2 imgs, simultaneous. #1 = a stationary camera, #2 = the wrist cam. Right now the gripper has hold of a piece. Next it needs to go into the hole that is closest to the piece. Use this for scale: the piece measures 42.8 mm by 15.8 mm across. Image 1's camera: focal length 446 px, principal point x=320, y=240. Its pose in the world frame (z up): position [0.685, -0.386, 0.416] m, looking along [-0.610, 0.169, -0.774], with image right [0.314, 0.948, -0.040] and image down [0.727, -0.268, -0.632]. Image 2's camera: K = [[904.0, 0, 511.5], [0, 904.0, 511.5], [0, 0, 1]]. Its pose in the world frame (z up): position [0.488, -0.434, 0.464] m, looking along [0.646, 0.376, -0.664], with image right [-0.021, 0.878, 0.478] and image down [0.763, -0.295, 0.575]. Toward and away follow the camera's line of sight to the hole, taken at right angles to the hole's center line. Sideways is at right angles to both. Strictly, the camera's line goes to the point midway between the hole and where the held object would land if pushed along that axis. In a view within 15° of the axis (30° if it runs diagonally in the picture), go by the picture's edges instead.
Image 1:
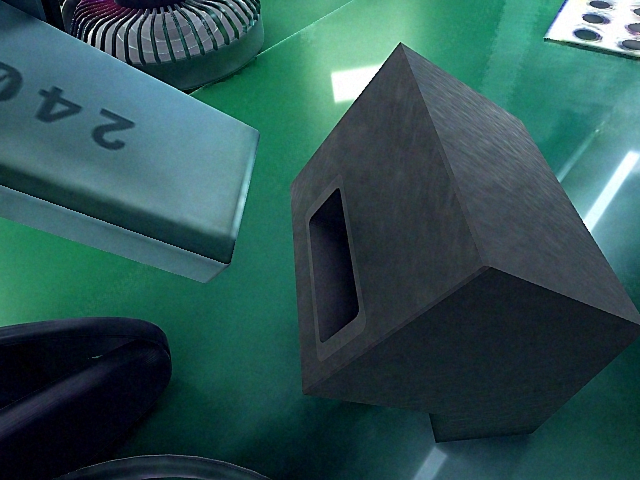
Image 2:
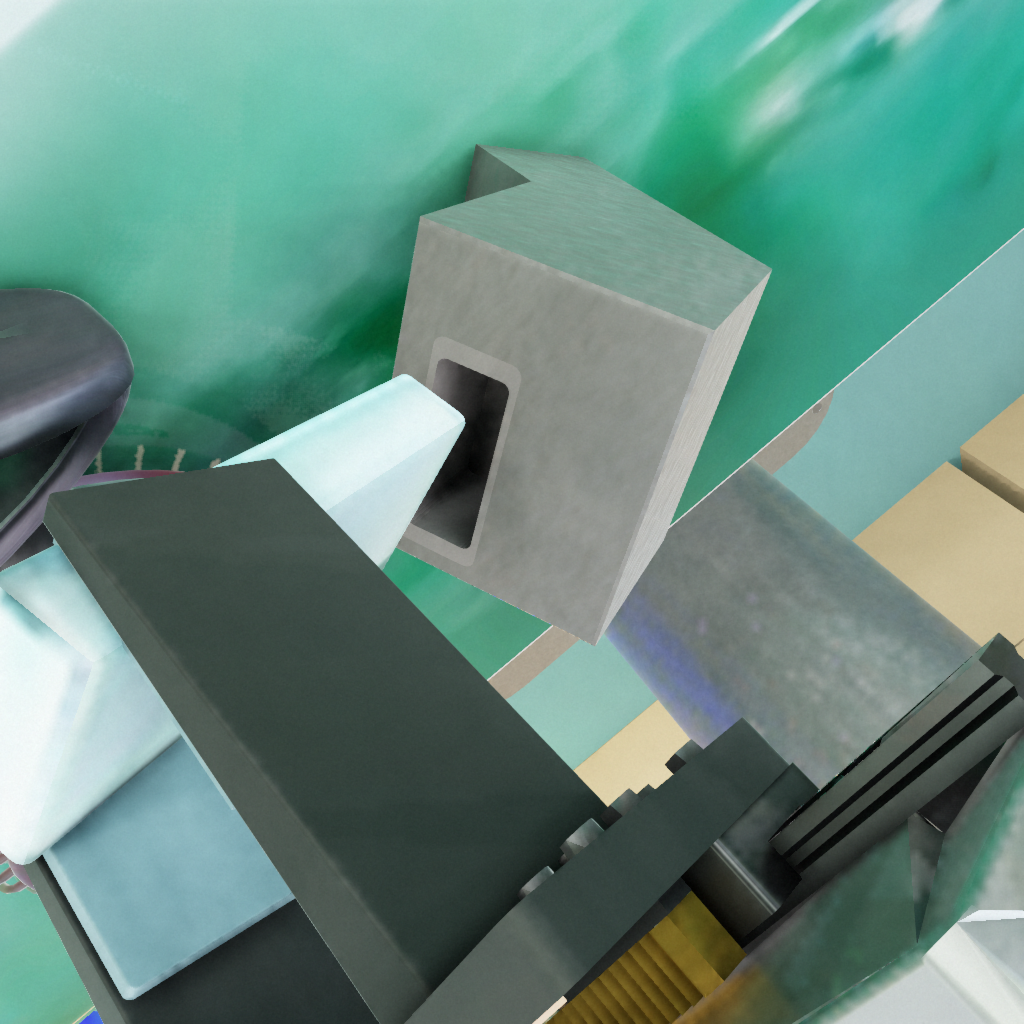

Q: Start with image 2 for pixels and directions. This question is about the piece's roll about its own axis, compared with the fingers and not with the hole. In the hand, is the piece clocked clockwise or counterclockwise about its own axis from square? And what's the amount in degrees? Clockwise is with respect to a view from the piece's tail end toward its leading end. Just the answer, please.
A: clockwise, 1°
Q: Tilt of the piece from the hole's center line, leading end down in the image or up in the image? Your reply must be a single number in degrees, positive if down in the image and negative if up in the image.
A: 1
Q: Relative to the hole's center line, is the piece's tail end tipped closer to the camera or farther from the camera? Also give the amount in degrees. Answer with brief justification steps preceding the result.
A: Leading end at x=393, y=476
50 mm back along its center line: x=228, y=587
If it were straight, that would be at x=222, y=602
The difference has a component of 13.6 px closer to the camera
At about 4.09 px/mm, that's 13.6 / 4.09 = 3.3 mm
Its tail end leans asin(3.3 / 50) = 4° that way, so its leading end points farther from the camera
=> closer, 4°
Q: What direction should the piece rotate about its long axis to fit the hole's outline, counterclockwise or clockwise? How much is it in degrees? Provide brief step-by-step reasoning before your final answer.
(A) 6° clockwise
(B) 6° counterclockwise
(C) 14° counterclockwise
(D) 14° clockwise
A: Across its leading end, its midline runs from x=363, y=453 to x=424, y=499
Matched to the hole, that would run from x=360, y=461 to x=427, y=492
So it's rolled about 14° clockwise
=> C
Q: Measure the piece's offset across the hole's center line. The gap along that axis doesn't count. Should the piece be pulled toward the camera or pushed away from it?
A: pushed
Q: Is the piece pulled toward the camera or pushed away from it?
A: pulled
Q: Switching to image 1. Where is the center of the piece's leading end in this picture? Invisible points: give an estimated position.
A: x=237, y=205
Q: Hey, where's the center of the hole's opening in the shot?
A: x=330, y=259
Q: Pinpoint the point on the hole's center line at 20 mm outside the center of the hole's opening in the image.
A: x=267, y=240
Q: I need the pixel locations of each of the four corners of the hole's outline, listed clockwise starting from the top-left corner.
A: x=339, y=185, x=360, y=314, x=320, y=345, x=308, y=220
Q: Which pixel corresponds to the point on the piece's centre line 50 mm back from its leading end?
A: x=29, y=118
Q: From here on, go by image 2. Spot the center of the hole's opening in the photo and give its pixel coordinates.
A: x=454, y=458
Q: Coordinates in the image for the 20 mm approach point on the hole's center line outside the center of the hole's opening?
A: x=409, y=493
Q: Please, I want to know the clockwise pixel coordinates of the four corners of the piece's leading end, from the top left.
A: x=405, y=368, x=471, y=417, x=382, y=572, x=325, y=528
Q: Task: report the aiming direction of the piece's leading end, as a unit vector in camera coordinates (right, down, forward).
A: [0.39, -0.37, 0.84]
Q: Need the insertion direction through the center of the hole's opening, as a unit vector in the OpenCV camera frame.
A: [0.42, -0.42, 0.80]
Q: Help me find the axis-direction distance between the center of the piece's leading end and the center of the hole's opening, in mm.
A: 29.1 mm
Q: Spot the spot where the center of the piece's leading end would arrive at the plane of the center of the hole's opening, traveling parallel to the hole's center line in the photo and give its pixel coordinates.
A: x=462, y=426
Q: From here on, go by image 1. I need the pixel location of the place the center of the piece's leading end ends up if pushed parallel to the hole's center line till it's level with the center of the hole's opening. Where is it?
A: x=327, y=236
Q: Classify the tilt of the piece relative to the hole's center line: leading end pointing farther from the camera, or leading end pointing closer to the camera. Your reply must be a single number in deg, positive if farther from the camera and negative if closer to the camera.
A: -2
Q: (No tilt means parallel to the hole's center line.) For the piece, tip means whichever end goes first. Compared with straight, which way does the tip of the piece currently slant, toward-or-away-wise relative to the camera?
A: Toward the camera
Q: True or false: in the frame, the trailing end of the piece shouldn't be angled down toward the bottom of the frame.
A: False
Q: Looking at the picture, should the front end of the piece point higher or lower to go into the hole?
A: higher
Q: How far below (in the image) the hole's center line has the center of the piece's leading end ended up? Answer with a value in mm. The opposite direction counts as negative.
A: -6.1
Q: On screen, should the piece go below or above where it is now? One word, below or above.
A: below
